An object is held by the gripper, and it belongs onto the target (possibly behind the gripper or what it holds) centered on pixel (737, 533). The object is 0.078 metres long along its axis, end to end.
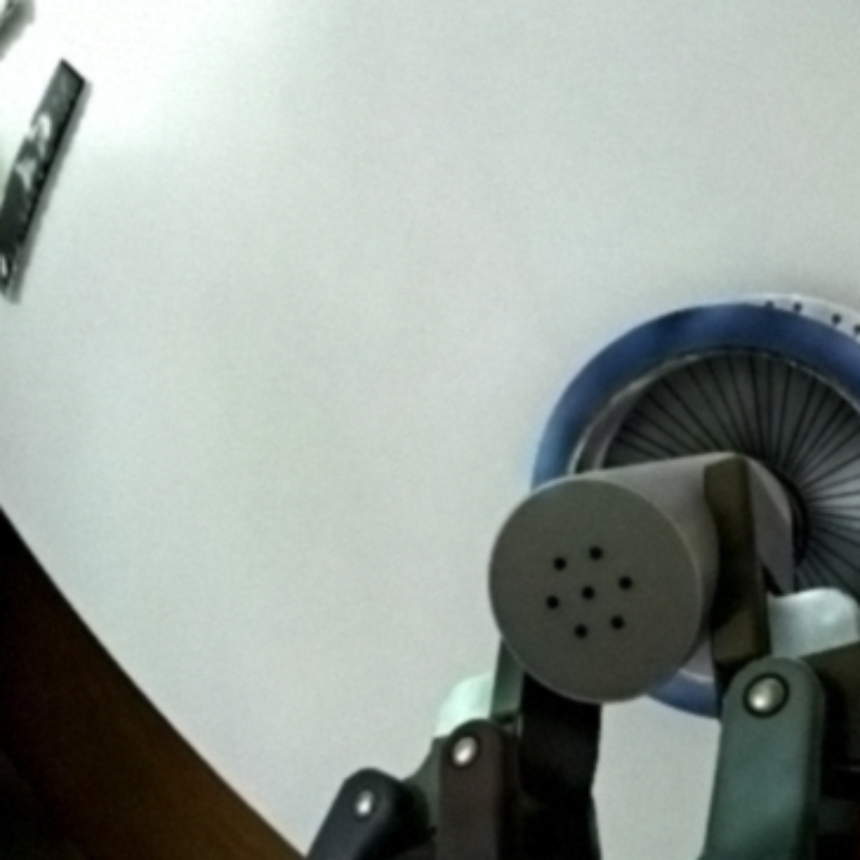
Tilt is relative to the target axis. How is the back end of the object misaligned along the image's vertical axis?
Tilted up

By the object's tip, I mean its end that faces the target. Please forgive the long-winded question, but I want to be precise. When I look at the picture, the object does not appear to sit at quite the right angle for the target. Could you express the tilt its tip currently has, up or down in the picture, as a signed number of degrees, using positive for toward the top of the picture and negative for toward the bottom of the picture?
-6°

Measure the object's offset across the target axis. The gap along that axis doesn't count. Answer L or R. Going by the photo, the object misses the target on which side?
L

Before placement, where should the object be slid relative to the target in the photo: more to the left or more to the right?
It should be slid more to the right.

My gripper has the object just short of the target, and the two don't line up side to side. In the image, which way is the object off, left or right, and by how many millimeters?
Left, 2.1 mm

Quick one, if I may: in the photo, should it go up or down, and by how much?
Down, 4.3 mm

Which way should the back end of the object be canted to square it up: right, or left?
It should be canted right.

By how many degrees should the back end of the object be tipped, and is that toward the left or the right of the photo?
2°, toward the right.

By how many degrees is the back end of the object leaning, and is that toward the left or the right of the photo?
2°, toward the left.
